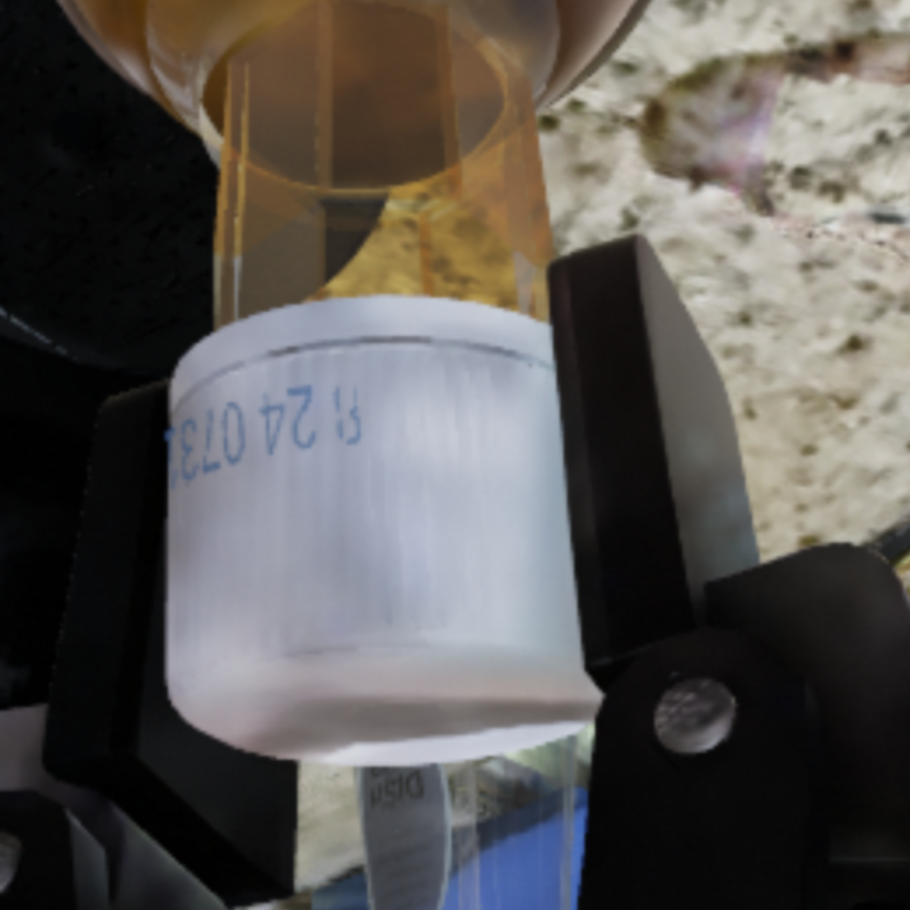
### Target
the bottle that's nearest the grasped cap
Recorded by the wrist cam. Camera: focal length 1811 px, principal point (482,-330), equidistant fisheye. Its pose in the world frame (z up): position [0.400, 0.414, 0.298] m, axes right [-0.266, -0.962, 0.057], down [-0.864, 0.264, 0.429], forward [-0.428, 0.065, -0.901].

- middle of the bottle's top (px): (382,307)
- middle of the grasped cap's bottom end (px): (383,394)
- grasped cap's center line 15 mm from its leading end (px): (392,586)
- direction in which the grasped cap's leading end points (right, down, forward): [-0.07, -0.65, 0.75]
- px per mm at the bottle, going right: 14.0
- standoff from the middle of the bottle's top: 4.1 mm
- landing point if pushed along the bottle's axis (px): (382,353)
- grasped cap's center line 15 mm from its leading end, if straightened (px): (387,558)
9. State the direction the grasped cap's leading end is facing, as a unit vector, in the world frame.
[0.26, -0.06, -0.96]
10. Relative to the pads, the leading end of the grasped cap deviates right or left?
right
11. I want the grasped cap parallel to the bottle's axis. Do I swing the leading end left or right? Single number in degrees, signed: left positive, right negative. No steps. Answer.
-1
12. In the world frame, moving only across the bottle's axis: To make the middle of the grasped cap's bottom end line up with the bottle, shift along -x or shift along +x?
+x
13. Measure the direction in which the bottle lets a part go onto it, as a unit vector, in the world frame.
[0.00, 0.00, -1.00]
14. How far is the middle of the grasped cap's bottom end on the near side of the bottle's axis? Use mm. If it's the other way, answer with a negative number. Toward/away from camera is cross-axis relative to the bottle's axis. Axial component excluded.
-4.9
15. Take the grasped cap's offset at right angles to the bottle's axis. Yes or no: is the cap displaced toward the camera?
No
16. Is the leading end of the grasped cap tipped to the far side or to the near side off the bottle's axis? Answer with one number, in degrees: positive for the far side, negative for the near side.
-15
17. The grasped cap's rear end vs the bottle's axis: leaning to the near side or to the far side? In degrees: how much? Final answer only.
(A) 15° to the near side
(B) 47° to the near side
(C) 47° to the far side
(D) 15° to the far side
D
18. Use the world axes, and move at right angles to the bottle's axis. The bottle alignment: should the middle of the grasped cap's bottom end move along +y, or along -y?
-y
